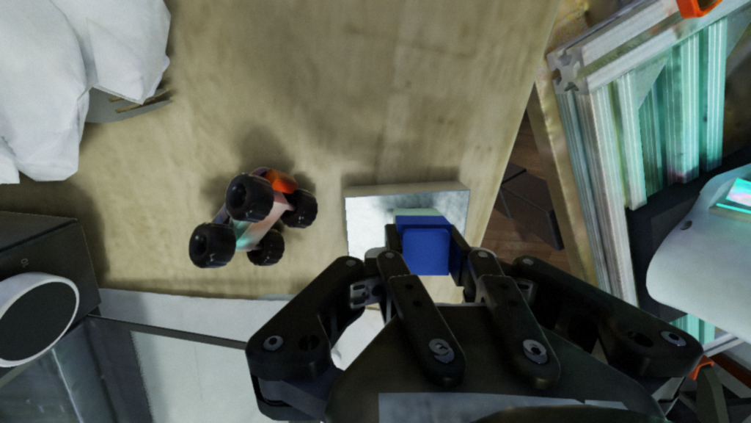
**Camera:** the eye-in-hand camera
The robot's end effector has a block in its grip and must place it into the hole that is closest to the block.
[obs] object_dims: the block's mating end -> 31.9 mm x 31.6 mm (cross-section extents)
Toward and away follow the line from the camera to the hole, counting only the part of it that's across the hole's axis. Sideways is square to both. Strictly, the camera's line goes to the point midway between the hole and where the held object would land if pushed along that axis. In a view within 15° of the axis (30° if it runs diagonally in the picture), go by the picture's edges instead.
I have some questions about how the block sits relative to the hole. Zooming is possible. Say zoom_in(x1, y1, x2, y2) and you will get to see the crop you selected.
zoom_in(350, 170, 480, 300)
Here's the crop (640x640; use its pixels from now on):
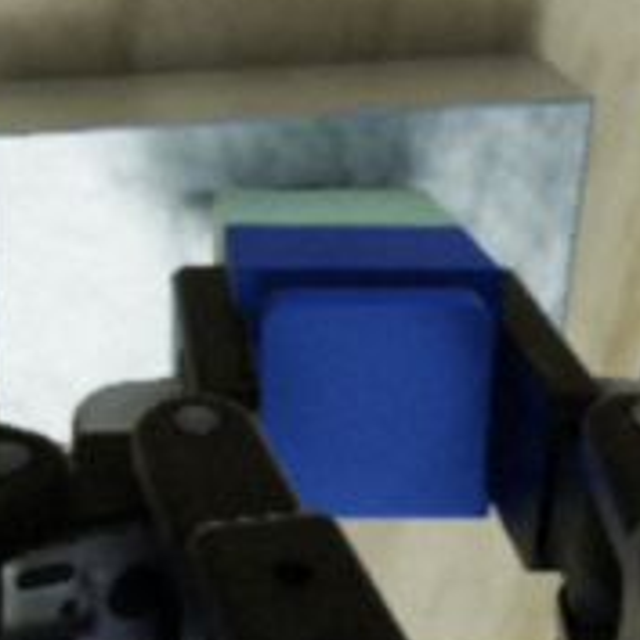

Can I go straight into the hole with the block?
No. Swing the block's tail end 12.1° to the far side, pivoting on its leading end. Shift the block 5 mm left. Then slide it straight in.
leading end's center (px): (318, 292)
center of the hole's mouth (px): (276, 284)
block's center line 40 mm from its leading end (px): (368, 392)
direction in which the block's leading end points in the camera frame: [-0.01, -0.23, 0.97]
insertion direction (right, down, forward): [-0.12, -0.40, 0.91]
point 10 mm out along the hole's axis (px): (291, 315)
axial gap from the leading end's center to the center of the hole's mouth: 7 mm
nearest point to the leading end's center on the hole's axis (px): (288, 307)
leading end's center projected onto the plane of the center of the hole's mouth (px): (305, 269)
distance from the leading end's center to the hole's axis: 5 mm
